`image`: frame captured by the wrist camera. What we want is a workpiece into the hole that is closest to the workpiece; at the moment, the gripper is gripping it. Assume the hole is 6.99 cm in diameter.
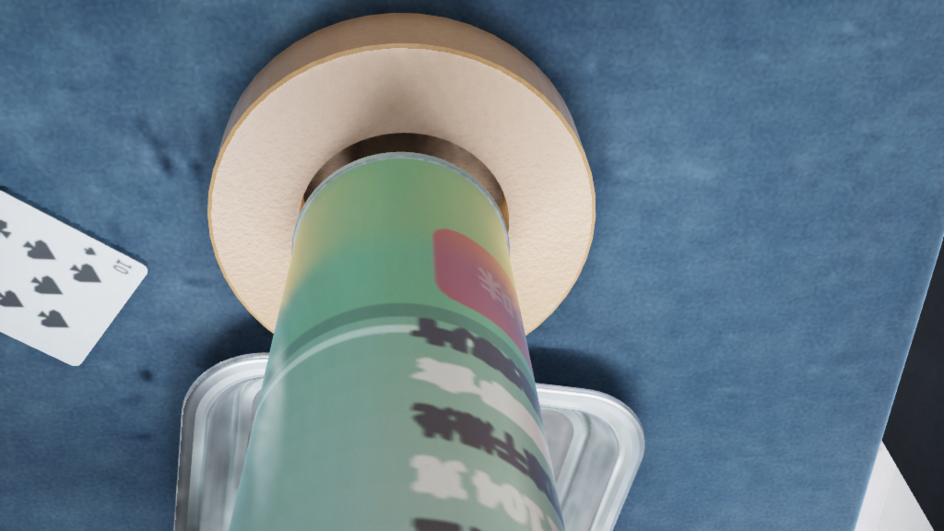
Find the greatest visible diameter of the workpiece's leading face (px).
216 px

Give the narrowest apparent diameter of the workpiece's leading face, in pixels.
193 px

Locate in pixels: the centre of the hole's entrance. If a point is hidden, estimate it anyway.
(404, 227)

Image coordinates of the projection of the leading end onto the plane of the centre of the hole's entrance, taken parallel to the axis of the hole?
(400, 224)

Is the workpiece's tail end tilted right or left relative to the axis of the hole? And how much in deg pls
Left, 1 degree

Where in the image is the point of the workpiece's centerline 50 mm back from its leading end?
(400, 333)

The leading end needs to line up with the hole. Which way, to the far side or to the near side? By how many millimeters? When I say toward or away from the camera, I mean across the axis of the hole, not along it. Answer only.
Far side, 1 mm

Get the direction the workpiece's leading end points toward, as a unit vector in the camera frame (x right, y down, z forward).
[-0.06, -0.45, 0.89]

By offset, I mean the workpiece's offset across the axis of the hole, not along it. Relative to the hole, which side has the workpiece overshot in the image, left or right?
Left

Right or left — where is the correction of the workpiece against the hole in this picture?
Right

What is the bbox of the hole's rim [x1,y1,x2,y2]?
[298, 133, 508, 311]

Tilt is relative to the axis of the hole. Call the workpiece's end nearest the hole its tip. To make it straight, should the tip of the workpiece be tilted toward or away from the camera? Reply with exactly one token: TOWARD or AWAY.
TOWARD

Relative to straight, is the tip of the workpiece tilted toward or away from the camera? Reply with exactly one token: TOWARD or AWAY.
AWAY

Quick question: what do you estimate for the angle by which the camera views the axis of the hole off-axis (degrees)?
32 degrees

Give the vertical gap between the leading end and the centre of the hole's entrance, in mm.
17 mm

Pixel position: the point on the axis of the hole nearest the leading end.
(405, 256)

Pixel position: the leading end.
(401, 253)
